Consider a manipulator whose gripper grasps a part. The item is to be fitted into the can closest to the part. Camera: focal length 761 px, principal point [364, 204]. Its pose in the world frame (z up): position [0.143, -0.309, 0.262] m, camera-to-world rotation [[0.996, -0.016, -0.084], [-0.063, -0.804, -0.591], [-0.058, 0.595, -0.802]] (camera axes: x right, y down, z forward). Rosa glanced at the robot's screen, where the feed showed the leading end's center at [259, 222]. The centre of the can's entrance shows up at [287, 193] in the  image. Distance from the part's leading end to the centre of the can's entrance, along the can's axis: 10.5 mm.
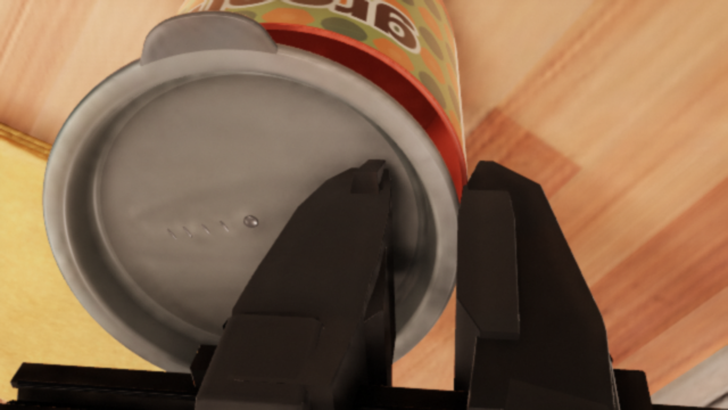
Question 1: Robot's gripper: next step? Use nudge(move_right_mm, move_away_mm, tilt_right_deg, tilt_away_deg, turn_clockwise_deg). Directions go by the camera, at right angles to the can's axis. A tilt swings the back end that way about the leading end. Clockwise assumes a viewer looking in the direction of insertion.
nudge(3.3, 0.5, 1, 5, 0)
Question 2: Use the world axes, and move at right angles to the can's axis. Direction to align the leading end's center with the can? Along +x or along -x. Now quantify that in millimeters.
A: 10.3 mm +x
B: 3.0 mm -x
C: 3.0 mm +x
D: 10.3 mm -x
C
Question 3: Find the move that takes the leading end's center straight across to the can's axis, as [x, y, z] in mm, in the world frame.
[3.0, -1.6, 0.0]
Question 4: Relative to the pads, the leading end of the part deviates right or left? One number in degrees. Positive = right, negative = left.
-4.5
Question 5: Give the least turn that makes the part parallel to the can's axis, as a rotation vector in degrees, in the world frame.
[5, 0, 0]
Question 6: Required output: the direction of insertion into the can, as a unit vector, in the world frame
[0.00, 0.00, -1.00]
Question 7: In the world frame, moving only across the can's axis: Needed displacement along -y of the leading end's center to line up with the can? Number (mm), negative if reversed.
1.6
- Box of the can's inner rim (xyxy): [114, 31, 459, 316]
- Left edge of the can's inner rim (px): [112, 148]
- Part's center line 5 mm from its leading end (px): [253, 239]
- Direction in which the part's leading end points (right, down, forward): [0.06, -0.52, 0.85]
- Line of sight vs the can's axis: 36.8 deg
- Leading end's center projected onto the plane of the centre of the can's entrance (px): [269, 186]
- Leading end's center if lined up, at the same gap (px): [278, 229]
